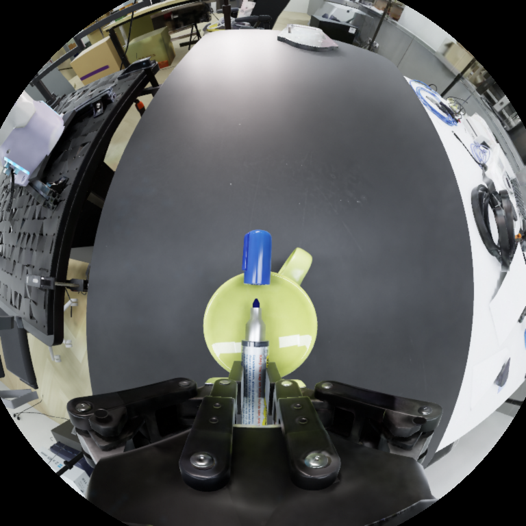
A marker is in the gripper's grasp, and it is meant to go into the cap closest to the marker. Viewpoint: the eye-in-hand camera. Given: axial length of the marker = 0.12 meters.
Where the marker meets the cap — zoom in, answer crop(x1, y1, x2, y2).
crop(200, 270, 300, 370)
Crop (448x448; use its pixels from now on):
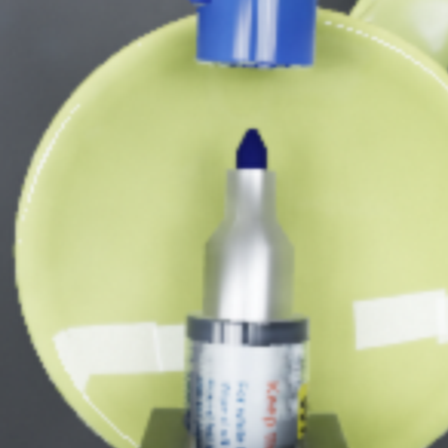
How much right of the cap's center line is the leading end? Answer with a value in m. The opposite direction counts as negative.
+0.0001
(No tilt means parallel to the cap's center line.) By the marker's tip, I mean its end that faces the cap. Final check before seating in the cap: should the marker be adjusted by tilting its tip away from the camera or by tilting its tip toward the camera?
It should be adjusted by tilting its tip 6° toward the camera.
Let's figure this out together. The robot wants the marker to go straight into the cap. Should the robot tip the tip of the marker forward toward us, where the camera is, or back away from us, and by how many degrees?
Forward toward us, 6 degrees.
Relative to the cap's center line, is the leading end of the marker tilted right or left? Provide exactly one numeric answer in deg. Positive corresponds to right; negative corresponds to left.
-1
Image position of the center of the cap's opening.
(254, 65)
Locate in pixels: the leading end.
(252, 127)
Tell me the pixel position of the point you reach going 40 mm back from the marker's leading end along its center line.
(245, 399)
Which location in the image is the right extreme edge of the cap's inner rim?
(299, 67)
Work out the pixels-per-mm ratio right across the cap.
6.8
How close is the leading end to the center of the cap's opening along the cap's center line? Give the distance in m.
0.0092 m
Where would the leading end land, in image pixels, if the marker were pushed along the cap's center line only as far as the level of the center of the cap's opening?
(255, 65)
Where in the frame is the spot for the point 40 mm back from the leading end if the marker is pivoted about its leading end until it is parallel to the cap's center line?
(241, 391)
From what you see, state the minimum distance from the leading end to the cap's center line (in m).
0.0018 m
